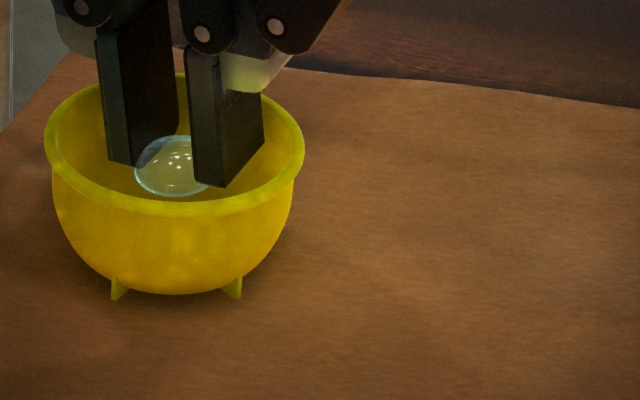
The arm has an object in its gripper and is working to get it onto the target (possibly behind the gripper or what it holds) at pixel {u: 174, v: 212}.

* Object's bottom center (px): (178, 175)
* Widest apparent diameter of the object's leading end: 85 px
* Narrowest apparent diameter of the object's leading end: 51 px
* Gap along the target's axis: 10 mm
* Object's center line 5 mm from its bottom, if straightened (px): (179, 157)
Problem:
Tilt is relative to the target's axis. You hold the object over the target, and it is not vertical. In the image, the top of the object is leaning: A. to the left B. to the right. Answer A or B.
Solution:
A
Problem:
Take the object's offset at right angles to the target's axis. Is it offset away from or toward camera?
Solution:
Away
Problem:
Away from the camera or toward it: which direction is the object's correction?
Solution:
Toward the camera.
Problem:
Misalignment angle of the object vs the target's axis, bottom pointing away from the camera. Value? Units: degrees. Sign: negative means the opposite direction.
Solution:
5
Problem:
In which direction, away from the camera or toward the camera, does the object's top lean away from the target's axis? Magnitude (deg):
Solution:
Toward, 5 degrees
